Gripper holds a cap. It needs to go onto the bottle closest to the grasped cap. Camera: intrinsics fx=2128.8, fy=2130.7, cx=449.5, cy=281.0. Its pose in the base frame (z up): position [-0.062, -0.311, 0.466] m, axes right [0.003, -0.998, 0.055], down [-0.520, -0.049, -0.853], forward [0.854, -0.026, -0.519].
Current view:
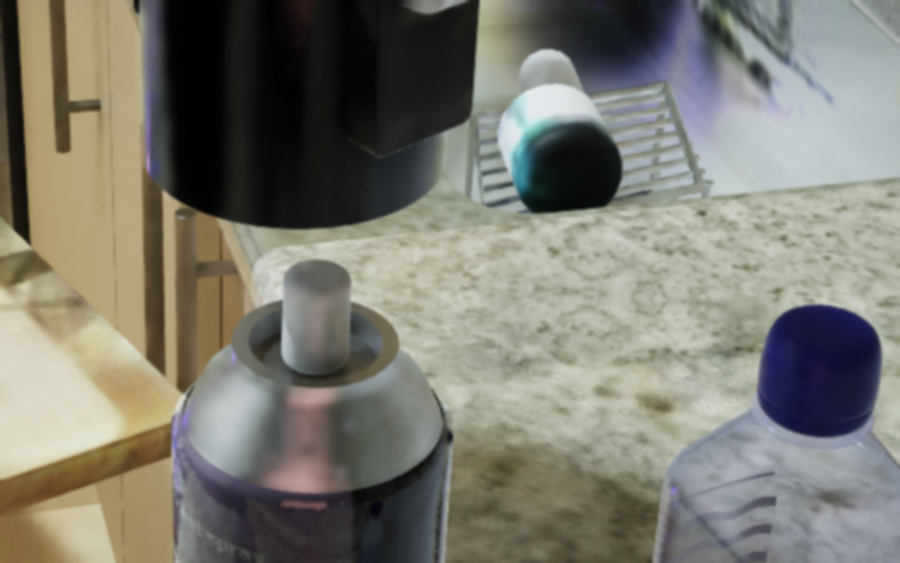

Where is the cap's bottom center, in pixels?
[295, 152]
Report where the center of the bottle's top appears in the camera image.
[317, 273]
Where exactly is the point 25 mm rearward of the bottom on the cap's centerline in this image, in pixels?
[297, 19]
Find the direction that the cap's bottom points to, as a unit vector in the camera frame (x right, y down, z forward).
[-0.05, 0.85, 0.53]
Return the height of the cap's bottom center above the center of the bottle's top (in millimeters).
22.2 mm
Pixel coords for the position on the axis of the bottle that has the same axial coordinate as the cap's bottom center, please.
[320, 161]
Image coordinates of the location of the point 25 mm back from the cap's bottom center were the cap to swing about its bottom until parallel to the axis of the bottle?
[298, 18]
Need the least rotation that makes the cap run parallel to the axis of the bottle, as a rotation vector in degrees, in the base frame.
[0, 1, 0]
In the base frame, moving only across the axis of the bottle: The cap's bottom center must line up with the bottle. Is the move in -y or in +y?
-y
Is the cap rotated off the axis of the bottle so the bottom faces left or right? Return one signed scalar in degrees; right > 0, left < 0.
0
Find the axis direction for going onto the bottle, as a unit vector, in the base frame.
[0.00, 0.00, -1.00]
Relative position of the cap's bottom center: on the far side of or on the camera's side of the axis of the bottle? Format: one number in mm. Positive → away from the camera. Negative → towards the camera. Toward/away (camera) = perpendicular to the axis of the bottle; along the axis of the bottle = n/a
3.0
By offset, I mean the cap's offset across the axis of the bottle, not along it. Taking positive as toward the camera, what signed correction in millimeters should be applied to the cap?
+3.0 mm
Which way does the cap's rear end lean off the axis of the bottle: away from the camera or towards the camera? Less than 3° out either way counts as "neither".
neither
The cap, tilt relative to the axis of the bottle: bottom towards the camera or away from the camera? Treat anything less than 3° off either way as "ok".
ok
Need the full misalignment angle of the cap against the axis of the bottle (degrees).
1°
